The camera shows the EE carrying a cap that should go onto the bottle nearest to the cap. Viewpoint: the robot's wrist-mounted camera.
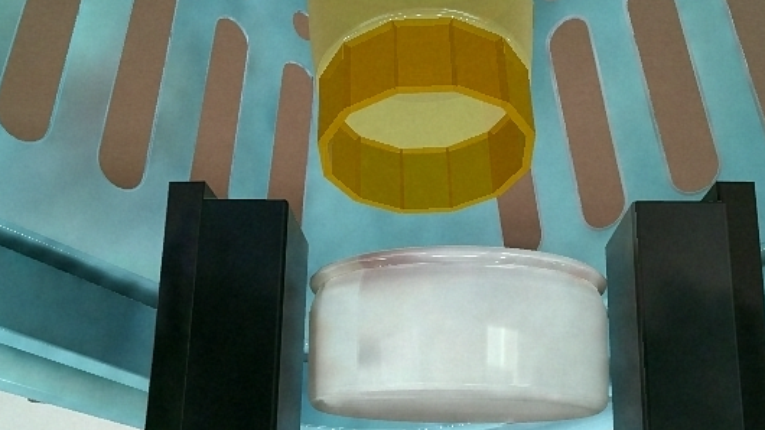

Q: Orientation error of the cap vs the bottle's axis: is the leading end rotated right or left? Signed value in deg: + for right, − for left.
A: 3.2

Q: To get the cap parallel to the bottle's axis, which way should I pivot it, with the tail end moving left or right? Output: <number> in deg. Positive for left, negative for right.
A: -3.2

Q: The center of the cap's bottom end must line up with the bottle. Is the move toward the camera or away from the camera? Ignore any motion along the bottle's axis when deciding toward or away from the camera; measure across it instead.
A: Away

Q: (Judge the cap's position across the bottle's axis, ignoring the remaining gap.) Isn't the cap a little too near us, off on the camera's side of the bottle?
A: Yes
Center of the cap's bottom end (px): [456, 283]
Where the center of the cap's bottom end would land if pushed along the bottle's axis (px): [447, 137]
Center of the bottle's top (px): [426, 156]
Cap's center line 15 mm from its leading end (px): [456, 396]

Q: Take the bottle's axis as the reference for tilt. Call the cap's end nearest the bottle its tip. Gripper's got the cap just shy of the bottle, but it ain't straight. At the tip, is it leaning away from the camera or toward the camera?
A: Toward

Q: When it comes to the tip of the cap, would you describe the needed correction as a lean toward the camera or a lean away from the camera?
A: Away
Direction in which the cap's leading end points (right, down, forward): [0.02, -0.96, 0.26]

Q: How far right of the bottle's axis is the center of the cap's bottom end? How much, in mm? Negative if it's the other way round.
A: 3

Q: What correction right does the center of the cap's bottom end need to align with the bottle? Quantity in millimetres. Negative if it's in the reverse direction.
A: -3
